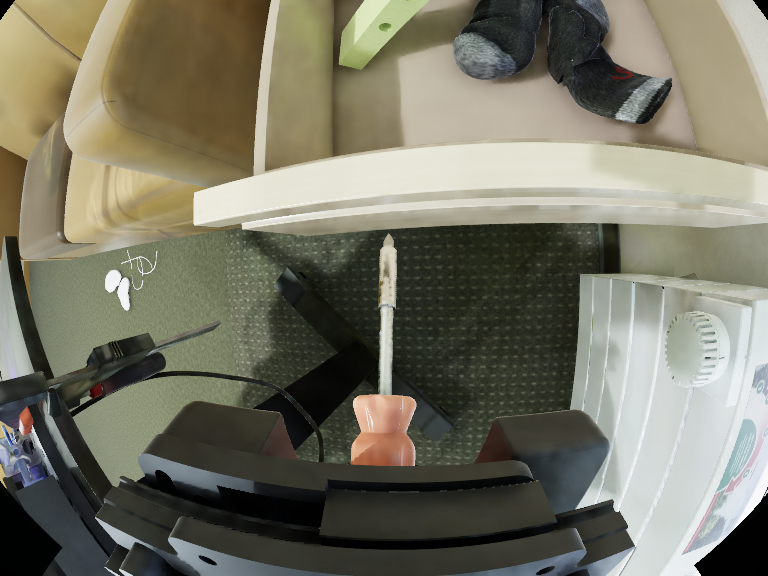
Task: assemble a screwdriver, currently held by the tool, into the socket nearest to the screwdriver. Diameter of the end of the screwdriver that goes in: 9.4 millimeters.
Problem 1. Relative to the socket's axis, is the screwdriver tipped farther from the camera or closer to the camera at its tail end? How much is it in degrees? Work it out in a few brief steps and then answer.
If it were straight, the screwdriver would be seen about 86° from end-on
It's seen about 56° from end-on
Its tail end leans 86 - 56 = 30° closer to the camera, so its leading end points farther from the camera
So: closer, 30 deg
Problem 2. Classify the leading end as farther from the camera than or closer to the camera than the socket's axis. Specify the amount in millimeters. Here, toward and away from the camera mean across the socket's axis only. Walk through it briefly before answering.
Leading end at (388, 234), socket at (385, 27)
Gap along the axis ≈ 149.9 mm
Pushed straight in, it lands at (393, 27)
Its miss has a component of 0.3 px closer to the camera
Scale that way ≈ 0.84 px/mm
Offset = 0.3 / 0.84 = 0.4 mm
So: closer, 0.4 mm
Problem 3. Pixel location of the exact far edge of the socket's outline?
(385, 31)
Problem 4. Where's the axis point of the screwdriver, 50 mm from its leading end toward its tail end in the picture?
(386, 315)
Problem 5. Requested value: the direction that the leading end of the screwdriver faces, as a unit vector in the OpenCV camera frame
[0.03, -0.91, 0.41]
